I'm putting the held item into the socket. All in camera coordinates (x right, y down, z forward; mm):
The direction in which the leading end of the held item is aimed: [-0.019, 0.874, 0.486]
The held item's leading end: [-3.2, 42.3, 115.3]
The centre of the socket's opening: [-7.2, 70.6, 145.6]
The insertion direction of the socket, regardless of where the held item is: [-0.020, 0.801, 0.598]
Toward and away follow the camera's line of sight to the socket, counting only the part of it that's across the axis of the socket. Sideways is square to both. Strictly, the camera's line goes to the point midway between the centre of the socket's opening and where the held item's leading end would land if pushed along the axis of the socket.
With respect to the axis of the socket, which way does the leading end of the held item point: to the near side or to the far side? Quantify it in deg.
Near side, 8 deg
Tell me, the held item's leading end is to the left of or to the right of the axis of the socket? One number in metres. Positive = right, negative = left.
0.0029
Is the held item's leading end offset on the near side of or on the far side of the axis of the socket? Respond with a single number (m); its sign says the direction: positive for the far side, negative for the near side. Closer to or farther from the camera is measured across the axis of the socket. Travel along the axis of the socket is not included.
-0.0075
